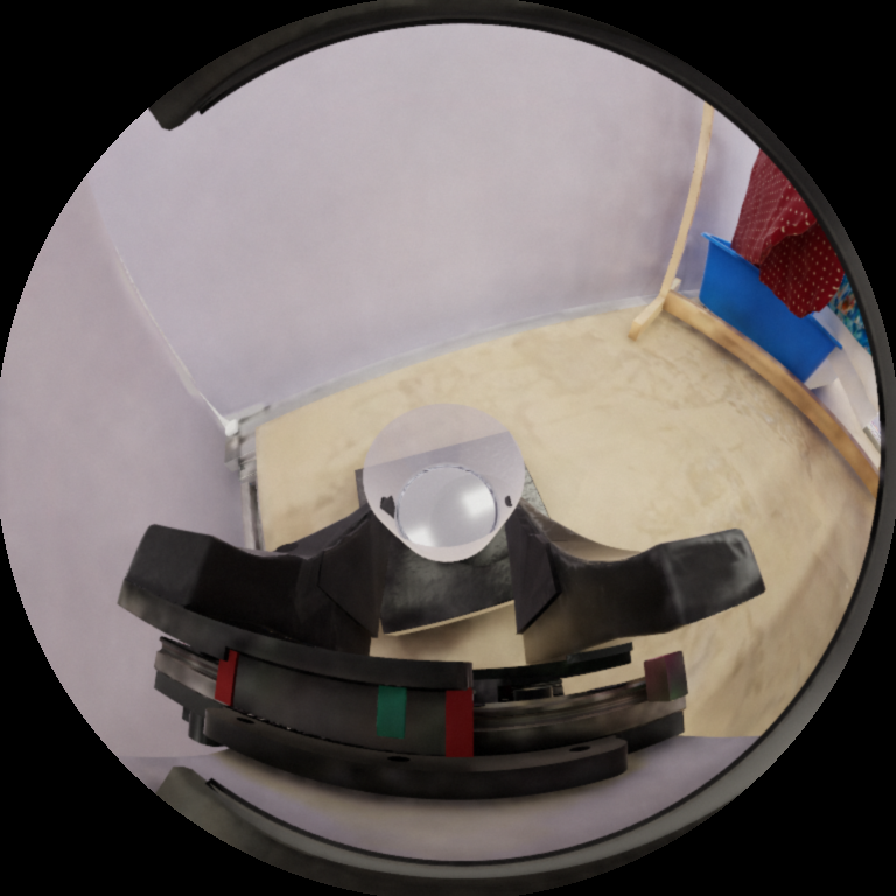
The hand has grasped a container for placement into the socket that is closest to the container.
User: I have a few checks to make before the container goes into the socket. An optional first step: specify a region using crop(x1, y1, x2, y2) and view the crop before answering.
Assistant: crop(330, 390, 600, 660)
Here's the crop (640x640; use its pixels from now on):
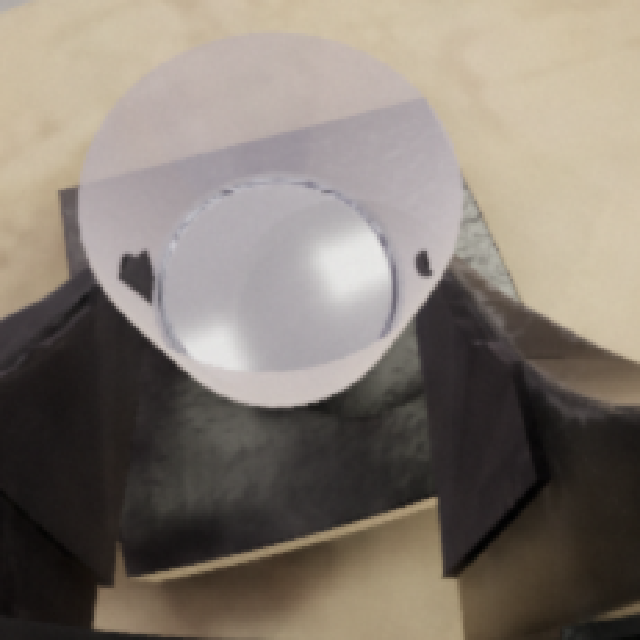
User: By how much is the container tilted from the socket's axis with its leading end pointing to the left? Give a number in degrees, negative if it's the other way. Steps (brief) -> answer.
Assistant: Leading end at [277, 285]
30 mm back along its center line: [272, 224]
If it were straight, that would be at [268, 217]
The difference has a component of 3.5 px to the right
At about 5.72 px/mm, that's 3.5 / 5.72 = 0.6 mm
Its rear end leans asin(0.6 / 30) = 1° that way, so its leading end points to the left
Answer: 1
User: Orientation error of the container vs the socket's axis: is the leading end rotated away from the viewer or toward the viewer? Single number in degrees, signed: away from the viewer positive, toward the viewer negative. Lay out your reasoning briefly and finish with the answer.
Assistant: Leading end at [277, 285]
30 mm back along its center line: [272, 224]
If it were straight, that would be at [268, 217]
The difference has a component of 7.2 px toward the viewer
At about 5.01 px/mm, that's 7.2 / 5.01 = 1.4 mm
Its rear end leans asin(1.4 / 30) = 3° that way, so its leading end points away from the viewer
Answer: 3
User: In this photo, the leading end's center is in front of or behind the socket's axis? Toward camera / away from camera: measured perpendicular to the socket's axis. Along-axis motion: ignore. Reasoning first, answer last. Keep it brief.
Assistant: Leading end at [277, 285], socket at [350, 301]
Gap along the axis ≈ 18.8 mm
Pushed straight in, it lands at [281, 316]
Its miss has a component of 14.5 px toward the viewer
Scale that way ≈ 3.93 px/mm
Offset = 14.5 / 3.93 = 3.7 mm
Answer: in front
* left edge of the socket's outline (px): [232, 302]
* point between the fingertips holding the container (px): [275, 234]
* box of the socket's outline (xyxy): [232, 199, 468, 416]
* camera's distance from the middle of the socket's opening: 17.6 cm
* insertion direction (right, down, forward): [0.05, 0.57, 0.82]
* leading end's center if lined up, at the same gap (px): [354, 268]
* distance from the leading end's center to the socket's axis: 16.6 mm
